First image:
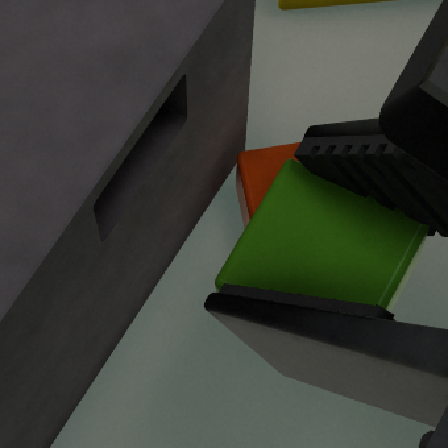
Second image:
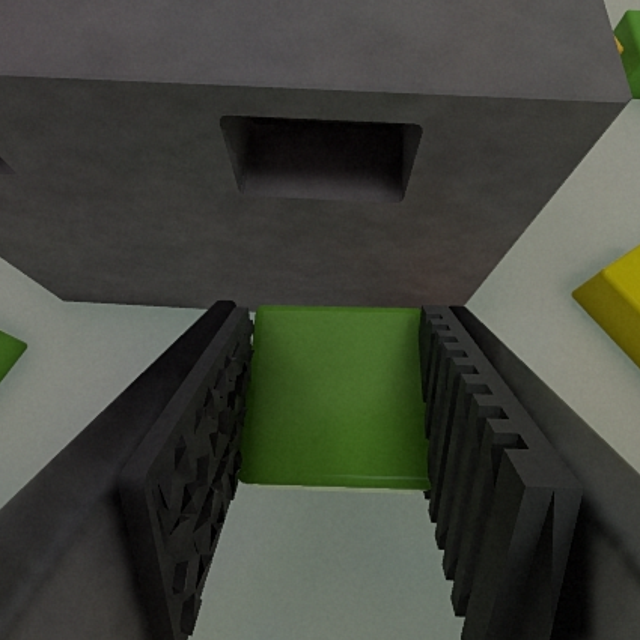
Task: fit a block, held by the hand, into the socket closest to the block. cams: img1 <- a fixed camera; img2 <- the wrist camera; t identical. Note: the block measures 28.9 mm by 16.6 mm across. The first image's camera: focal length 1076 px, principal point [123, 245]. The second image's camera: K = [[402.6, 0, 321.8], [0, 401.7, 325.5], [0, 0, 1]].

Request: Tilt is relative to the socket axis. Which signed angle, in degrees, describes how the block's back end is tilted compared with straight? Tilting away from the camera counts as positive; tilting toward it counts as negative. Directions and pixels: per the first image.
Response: -3°
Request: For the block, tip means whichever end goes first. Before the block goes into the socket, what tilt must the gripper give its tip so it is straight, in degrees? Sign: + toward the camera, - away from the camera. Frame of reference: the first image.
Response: +3°
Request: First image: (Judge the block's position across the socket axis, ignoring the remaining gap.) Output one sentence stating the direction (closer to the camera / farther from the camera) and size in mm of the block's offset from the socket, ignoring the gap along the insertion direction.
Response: The block is 19.7 mm farther from the camera.
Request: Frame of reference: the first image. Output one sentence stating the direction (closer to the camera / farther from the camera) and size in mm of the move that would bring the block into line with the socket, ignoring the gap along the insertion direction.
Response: Move it 19.7 mm closer to the camera.
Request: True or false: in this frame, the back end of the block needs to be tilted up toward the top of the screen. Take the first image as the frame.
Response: False
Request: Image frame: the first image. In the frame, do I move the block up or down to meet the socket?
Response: up
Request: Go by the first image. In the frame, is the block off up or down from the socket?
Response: down
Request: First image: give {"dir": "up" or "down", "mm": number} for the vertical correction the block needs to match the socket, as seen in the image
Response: {"dir": "up", "mm": 2.5}
